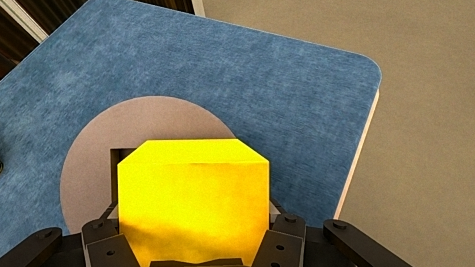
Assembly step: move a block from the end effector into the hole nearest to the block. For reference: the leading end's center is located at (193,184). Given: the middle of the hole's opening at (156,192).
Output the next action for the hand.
Move the block 25.9 mm left and 14.4 mm away from the camera. Then push it straight in.
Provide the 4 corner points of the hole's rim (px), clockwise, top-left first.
(110,148), (200,147), (202,235), (112,237)
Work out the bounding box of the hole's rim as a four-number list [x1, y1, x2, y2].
[110, 147, 202, 237]
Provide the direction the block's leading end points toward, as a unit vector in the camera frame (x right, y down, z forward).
[-0.03, -0.04, 1.00]
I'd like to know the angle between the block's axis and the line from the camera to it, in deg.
20
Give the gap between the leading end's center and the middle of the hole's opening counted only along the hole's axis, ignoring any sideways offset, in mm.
2.2
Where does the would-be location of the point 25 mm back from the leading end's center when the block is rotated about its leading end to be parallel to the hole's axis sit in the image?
(192,197)
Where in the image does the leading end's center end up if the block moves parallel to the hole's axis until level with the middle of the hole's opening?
(193,183)
